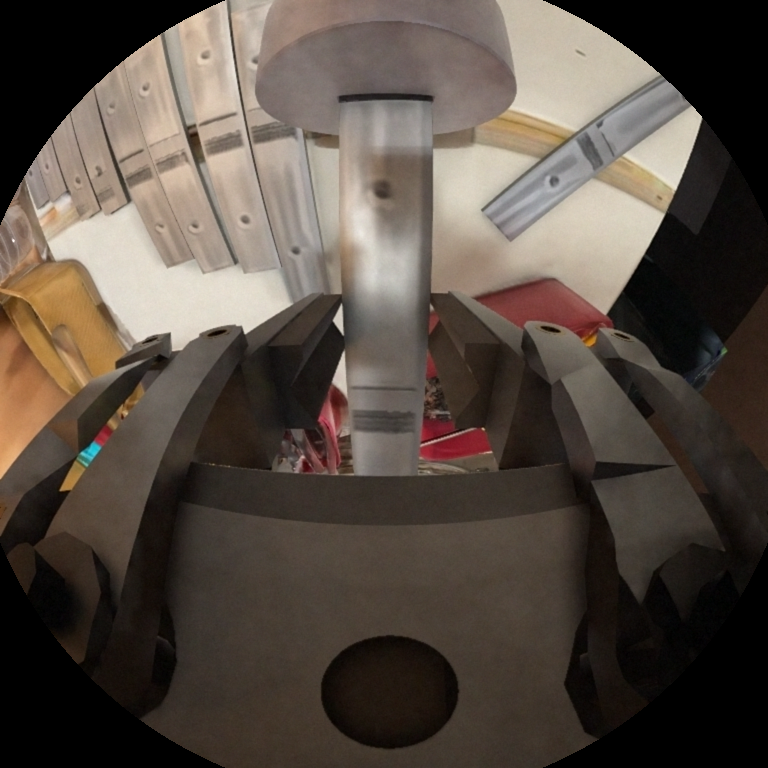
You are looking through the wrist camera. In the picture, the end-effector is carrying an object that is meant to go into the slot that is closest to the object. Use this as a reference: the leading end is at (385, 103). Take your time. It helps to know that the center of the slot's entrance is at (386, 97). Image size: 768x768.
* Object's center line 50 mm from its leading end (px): (386, 223)
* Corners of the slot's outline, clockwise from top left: (336, 95), (435, 95), (433, 102), (338, 103)
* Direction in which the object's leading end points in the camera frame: [0.00, -0.89, -0.46]
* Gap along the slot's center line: 0.0014 m
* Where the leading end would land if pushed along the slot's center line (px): (385, 100)
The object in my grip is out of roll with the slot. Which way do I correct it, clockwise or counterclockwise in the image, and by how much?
Clockwise, by 2.9°.
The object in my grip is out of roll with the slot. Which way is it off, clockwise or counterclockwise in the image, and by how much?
Counterclockwise, by 2.9°.
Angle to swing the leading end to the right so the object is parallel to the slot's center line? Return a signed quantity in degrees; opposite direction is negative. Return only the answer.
-0.5
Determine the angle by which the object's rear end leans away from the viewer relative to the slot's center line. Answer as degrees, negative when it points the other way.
0.3
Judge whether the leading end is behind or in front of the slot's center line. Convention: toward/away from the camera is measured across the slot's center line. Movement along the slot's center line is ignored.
Behind
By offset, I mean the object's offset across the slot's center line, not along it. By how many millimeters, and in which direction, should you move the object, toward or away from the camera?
2.7 mm toward the camera
